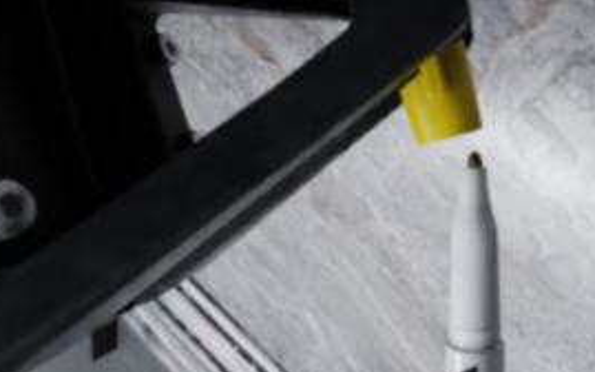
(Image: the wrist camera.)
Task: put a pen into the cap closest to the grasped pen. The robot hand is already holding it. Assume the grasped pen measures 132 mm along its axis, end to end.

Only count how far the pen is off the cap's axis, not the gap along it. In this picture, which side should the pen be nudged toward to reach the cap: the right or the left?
It should be nudged toward the left.

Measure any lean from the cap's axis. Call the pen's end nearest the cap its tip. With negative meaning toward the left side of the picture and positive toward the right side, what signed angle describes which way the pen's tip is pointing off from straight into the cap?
+15°
